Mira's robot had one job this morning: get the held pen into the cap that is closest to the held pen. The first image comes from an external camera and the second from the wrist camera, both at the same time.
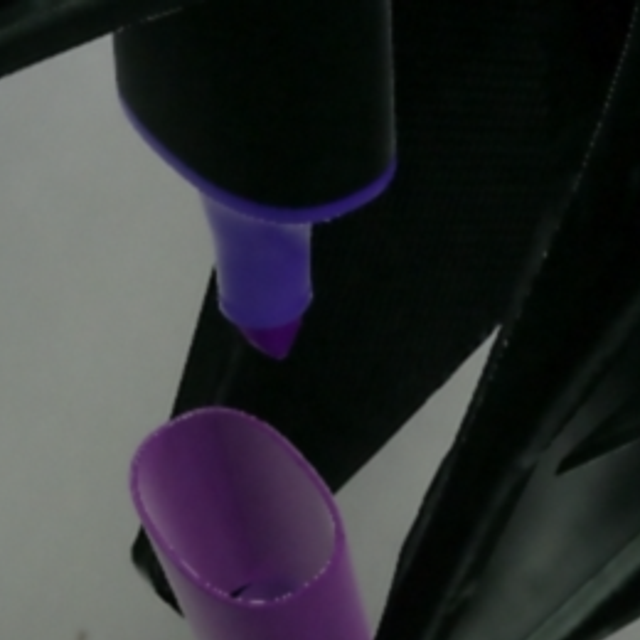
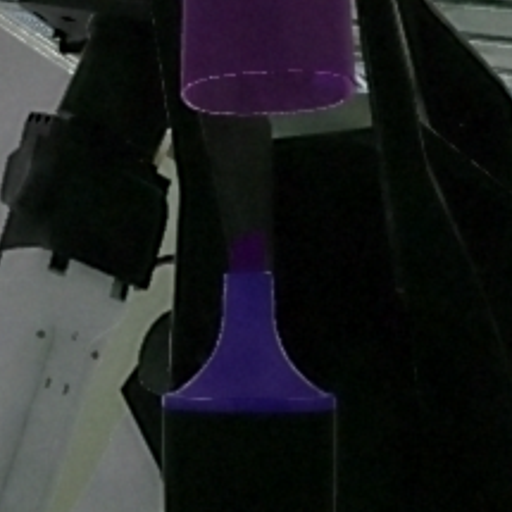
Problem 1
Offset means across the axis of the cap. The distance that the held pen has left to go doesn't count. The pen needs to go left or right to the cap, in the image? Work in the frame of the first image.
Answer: Left
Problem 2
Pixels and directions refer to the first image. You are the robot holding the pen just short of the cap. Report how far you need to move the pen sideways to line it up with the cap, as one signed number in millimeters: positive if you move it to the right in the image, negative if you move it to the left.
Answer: -7.4 mm
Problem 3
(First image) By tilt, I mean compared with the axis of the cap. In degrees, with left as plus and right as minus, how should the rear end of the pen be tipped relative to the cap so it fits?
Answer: +10.0°
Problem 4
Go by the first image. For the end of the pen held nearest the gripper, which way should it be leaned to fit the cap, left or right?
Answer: left
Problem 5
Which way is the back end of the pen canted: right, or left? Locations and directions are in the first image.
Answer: It's canted right.
